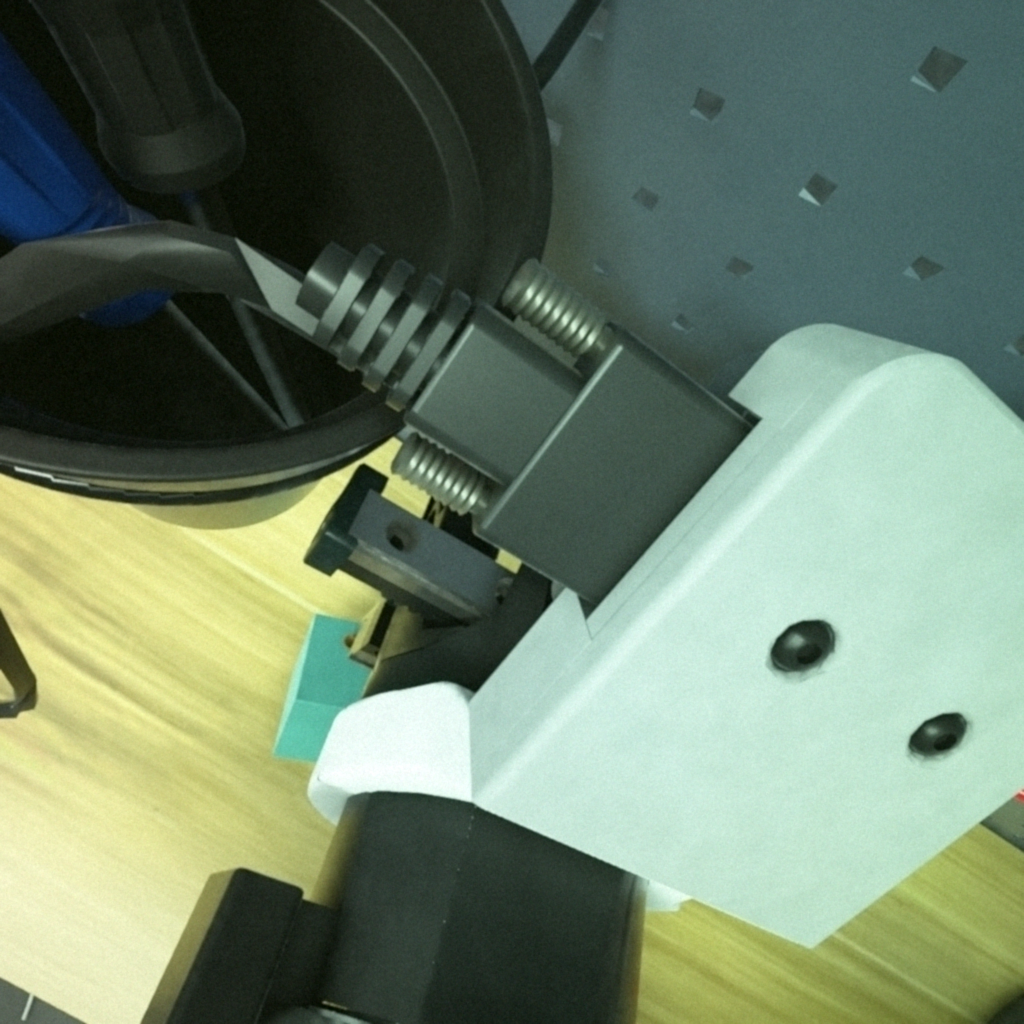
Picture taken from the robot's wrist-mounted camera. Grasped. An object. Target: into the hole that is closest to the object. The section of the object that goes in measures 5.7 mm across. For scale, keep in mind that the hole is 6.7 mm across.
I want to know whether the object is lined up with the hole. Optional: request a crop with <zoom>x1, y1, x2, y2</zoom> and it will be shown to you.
<zoom>290, 600, 390, 700</zoom>
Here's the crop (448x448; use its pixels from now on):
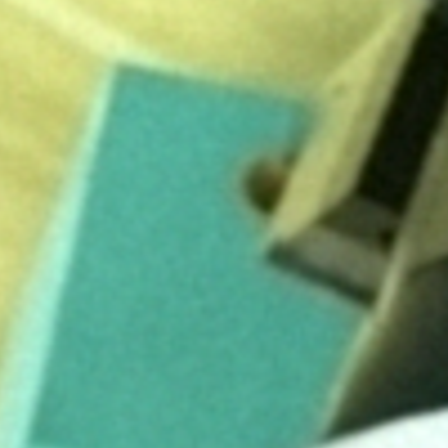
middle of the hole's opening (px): (279, 187)
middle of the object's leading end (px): (287, 159)
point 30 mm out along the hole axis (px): (363, 7)
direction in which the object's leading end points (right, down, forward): [-0.58, 0.51, 0.64]
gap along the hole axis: 4.0 mm
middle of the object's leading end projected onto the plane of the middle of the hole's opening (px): (277, 181)
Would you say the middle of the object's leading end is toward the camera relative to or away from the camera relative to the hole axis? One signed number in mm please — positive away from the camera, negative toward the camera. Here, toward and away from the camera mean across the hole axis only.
0.5
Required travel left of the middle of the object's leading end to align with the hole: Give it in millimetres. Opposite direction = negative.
-0.4
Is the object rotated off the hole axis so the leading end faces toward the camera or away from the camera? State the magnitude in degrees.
Unclear from this view: somewhere between 10.0 degrees toward and 20.0 degrees away. I'd look again from closer, or from another side.
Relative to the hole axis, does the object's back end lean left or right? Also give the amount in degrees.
Can't tell exactly from this view: probably between 7.0 degrees right and 37.0 degrees right. I'd look again from closer, or from another side.
